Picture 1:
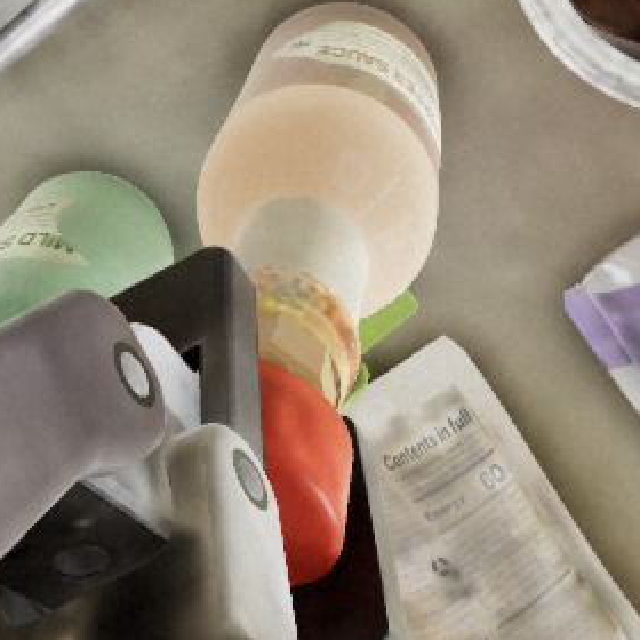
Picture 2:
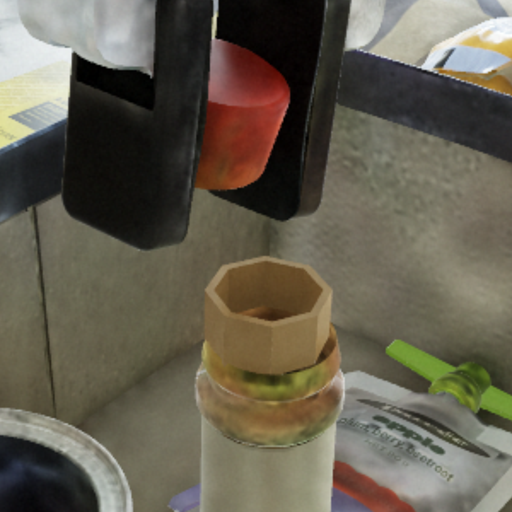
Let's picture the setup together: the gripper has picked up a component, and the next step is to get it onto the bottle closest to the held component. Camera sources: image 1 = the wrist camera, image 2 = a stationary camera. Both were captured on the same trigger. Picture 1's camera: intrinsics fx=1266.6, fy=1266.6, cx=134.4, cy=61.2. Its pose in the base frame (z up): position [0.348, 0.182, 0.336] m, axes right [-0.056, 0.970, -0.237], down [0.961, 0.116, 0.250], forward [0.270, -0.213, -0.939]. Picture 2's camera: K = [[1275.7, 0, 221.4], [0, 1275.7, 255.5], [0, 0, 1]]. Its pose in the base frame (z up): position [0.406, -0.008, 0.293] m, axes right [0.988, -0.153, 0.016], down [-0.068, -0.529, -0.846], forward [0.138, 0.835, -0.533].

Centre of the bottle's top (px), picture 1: (256, 407)
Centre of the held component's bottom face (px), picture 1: (246, 428)
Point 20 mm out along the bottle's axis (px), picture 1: (233, 486)
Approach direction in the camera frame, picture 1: [0.24, -0.25, 0.94]
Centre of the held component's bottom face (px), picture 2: (191, 146)
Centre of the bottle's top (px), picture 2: (268, 290)
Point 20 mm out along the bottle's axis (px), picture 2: (272, 185)
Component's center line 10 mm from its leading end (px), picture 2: (209, 89)
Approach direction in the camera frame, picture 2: [-0.02, 0.85, 0.53]
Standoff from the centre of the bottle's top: 27 mm
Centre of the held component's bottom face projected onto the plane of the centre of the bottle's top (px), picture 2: (190, 290)
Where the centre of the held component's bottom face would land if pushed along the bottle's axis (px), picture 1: (275, 327)
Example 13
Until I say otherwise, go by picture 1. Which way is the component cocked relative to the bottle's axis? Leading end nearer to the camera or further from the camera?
Nearer
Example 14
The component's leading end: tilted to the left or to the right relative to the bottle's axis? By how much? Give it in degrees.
Right, 0.1 deg
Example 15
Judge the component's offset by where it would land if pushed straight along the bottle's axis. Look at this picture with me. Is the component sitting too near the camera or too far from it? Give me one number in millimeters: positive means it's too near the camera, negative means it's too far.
+13 mm
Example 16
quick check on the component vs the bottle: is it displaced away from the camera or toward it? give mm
toward the camera, 13 mm
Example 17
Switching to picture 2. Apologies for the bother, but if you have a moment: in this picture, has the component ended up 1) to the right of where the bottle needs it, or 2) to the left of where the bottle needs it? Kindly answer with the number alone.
2
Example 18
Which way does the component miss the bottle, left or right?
left
